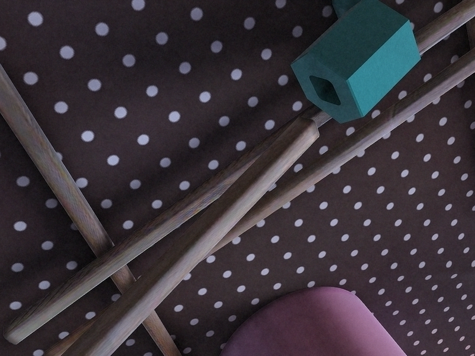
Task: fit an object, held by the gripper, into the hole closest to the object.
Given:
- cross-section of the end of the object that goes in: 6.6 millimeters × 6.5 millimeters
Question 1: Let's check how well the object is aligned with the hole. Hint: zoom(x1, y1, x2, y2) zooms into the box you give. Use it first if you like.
zoom(210, 20, 390, 200)
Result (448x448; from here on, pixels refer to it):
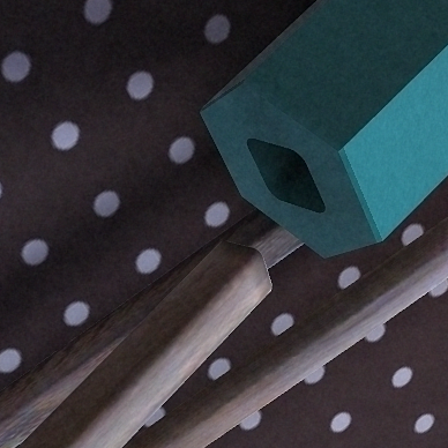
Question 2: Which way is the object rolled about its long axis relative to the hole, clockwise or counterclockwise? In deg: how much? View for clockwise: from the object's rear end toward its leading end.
Clockwise, 3°
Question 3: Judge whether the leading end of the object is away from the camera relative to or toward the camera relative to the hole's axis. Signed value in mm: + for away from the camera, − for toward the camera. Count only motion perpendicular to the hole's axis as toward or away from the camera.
-0.4
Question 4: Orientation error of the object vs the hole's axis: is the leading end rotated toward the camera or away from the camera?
Away
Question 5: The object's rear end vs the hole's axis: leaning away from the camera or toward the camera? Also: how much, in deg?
Toward, 11°
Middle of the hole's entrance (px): (285, 175)
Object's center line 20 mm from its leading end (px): (137, 376)
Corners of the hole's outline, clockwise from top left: (241, 134), (301, 152), (330, 217), (271, 197)
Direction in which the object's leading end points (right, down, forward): [0.65, -0.65, 0.40]
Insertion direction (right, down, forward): [0.70, -0.68, 0.21]
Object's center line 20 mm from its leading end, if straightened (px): (126, 383)
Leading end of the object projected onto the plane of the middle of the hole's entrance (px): (312, 200)
